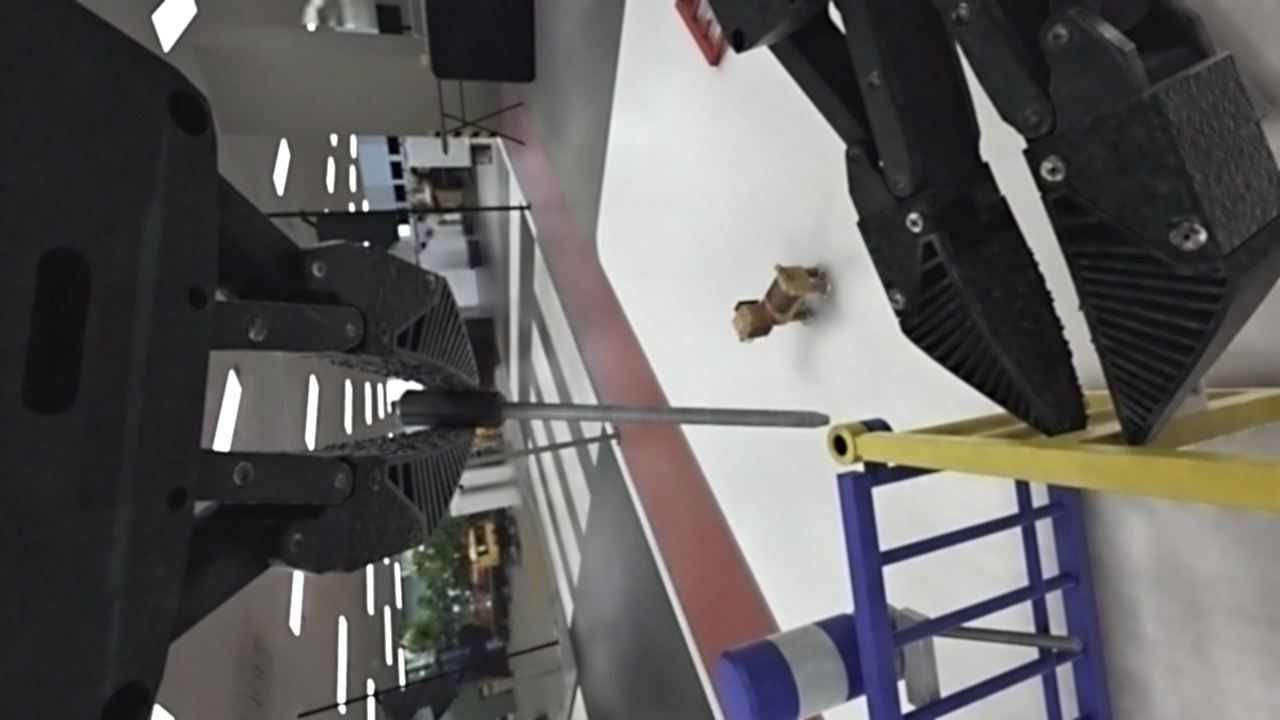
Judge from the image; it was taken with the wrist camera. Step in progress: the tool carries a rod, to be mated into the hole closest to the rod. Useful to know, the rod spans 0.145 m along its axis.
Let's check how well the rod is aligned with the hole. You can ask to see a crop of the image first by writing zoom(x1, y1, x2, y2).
zoom(720, 340, 870, 490)
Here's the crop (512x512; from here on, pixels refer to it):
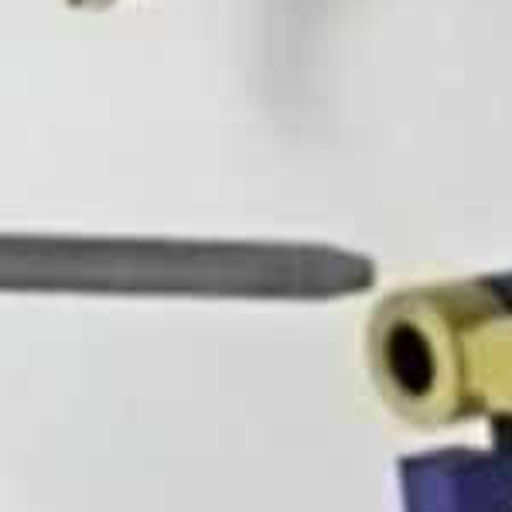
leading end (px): (371, 273)
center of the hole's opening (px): (409, 359)
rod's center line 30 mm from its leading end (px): (64, 264)
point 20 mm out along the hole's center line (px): (238, 394)
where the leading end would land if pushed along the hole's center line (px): (397, 268)
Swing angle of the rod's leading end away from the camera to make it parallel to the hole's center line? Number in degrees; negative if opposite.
20
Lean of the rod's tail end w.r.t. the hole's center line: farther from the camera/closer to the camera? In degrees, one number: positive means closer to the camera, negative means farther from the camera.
-20
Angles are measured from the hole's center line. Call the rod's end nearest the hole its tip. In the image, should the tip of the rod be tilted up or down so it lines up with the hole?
up
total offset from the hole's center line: 9.0 mm
